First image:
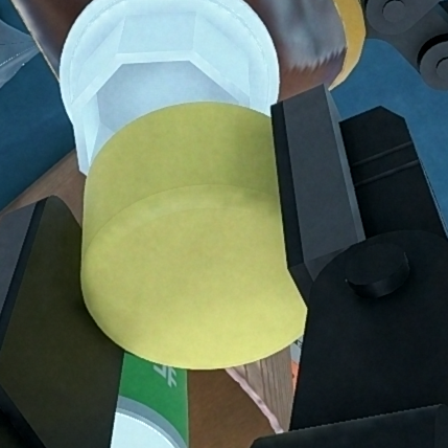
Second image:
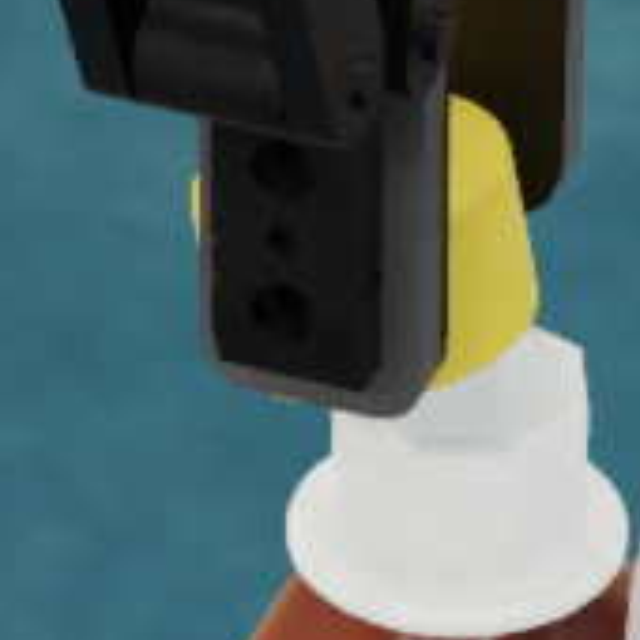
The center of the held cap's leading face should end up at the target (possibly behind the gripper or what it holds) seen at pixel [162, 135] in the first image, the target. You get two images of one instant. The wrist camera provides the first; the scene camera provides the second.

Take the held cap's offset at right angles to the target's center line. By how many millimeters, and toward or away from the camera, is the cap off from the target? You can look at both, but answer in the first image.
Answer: 5.2 mm away from the camera.
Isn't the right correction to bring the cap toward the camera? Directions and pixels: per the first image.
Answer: Yes
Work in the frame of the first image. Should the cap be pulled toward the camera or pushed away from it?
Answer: pulled
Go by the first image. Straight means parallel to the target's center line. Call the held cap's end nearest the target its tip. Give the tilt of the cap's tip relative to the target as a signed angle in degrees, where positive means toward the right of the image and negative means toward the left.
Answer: -4.4°
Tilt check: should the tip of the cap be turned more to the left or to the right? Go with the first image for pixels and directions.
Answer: right
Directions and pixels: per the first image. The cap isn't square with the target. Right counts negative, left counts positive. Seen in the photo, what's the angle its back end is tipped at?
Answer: -4.4°
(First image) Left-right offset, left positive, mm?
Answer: -5.9 mm
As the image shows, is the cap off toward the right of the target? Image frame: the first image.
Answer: Yes
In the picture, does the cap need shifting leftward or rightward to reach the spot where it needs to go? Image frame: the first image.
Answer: It needs shifting leftward.
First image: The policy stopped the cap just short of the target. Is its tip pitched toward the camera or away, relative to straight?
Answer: Its tip is pitched toward the camera.
